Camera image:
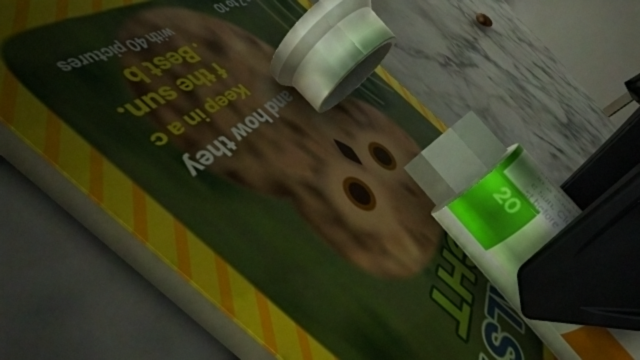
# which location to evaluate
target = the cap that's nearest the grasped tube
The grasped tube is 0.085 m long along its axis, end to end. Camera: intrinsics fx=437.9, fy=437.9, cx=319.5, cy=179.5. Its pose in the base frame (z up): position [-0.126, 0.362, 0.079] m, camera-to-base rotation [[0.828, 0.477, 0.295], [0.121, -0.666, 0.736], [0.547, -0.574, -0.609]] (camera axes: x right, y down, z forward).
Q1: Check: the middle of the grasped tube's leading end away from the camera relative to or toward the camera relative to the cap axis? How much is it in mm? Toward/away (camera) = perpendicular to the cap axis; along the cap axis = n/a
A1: 0 mm

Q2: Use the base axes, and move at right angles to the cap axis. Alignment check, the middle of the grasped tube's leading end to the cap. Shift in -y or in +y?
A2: -y

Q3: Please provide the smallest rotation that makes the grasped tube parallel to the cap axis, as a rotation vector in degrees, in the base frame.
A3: [1, 1, 4]

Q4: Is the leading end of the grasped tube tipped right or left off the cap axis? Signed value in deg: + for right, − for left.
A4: +1

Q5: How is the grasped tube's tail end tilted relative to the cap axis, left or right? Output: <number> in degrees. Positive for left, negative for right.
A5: +1

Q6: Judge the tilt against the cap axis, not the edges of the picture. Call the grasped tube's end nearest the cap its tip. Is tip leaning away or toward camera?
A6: away

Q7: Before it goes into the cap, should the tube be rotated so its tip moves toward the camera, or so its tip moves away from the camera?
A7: It should be rotated so its tip moves toward the camera.

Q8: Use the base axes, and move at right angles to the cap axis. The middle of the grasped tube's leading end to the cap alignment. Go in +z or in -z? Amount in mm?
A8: -z, 4 mm
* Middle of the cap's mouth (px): (357, 76)
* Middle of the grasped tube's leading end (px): (437, 139)
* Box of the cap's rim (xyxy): [322, 42, 392, 108]
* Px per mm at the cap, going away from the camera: 0.6
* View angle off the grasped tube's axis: 89°
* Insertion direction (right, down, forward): [-0.67, -0.74, 0.05]
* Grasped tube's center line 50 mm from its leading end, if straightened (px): (567, 280)
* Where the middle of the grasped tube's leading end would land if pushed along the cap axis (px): (368, 65)
